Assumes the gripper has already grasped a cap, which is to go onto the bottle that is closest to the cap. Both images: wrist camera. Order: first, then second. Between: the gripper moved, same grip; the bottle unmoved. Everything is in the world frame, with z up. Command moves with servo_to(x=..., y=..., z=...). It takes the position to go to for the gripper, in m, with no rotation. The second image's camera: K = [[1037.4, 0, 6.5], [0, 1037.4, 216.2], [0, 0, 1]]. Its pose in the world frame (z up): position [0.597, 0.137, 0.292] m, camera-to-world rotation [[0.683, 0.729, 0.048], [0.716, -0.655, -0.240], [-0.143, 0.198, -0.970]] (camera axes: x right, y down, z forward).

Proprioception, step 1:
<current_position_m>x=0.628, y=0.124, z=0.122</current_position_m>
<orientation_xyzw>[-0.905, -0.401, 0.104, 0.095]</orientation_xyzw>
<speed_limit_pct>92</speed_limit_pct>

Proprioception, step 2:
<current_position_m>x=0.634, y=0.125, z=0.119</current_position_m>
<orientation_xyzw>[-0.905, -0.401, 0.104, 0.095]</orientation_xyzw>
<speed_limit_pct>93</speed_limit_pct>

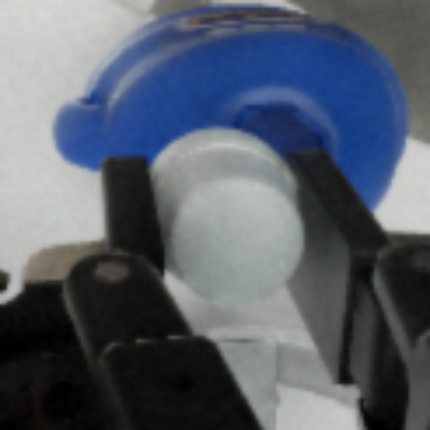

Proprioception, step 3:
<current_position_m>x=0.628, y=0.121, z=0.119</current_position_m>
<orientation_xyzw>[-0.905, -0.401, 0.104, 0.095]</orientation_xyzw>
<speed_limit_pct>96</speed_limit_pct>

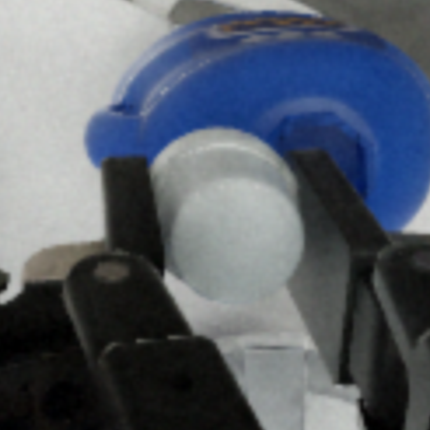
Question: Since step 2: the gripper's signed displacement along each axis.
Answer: x=-0.006, y=-0.004, z=0.000
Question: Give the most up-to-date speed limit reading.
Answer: 96%
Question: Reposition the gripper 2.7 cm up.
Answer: servo_to(x=0.628, y=0.121, z=0.146)
